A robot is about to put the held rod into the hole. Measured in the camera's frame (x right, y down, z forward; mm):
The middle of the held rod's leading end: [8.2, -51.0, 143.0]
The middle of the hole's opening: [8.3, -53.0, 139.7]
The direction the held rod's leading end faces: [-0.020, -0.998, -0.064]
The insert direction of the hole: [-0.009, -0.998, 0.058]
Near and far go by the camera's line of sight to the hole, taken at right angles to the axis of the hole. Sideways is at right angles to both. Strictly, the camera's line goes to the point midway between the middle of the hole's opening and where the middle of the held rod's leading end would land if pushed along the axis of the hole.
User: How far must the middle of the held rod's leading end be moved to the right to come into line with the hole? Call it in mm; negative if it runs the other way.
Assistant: +0.3

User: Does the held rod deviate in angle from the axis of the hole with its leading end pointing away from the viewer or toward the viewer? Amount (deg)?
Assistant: Toward, 7°

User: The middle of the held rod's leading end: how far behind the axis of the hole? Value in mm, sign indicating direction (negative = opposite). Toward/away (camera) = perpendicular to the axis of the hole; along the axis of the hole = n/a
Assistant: +3.4
